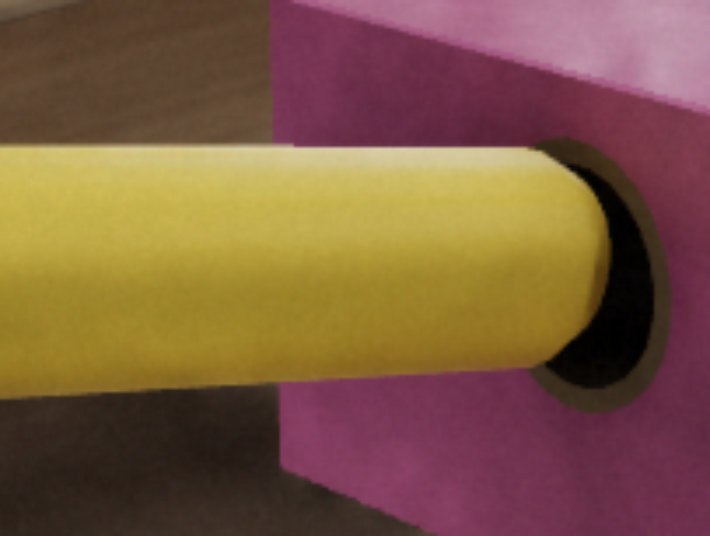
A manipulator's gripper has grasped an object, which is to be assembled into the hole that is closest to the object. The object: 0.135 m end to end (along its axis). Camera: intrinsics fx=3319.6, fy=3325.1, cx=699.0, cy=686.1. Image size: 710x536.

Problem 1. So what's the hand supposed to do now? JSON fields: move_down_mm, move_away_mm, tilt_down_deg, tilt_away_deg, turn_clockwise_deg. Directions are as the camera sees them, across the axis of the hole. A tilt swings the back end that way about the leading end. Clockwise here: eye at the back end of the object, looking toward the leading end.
{"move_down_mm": 1.8, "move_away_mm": -0.3, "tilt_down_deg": 8, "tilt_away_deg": 2, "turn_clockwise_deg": 0}

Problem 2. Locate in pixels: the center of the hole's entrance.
(577, 277)

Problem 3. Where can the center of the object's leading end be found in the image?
(555, 255)

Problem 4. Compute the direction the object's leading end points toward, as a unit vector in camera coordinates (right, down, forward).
[0.74, -0.11, 0.66]

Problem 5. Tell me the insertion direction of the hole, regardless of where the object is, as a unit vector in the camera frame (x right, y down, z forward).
[0.74, -0.24, 0.63]

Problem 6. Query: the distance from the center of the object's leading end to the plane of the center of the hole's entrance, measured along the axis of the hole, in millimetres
1.2

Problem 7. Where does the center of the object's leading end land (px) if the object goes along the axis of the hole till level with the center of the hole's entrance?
(569, 252)

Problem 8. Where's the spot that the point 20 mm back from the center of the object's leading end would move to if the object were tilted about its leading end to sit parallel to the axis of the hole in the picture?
(312, 305)
